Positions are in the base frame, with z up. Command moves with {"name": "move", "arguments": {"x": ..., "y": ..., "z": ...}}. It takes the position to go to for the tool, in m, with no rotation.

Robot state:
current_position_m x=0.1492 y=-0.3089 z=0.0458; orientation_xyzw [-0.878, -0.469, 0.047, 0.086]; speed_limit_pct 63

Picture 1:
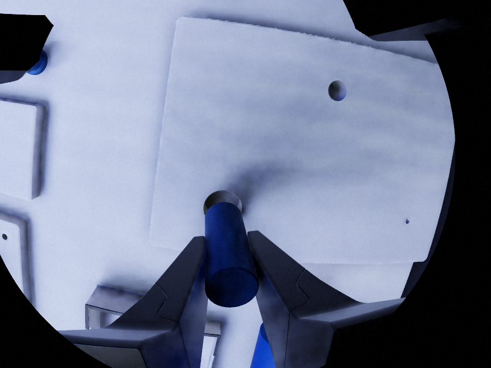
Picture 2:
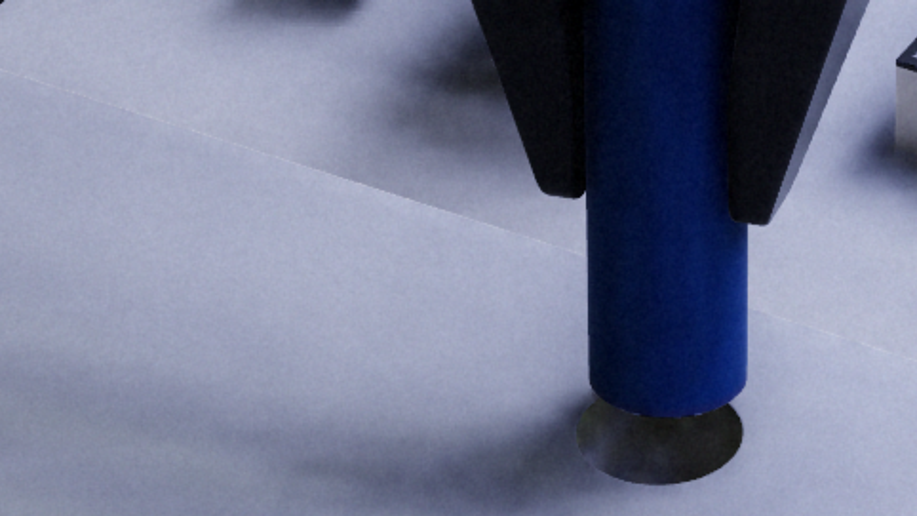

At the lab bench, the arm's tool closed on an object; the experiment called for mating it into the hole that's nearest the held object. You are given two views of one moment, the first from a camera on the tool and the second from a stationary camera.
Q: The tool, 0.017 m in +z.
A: {"name": "move", "arguments": {"x": 0.1492, "y": -0.3089, "z": 0.0628}}
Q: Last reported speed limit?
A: 63%
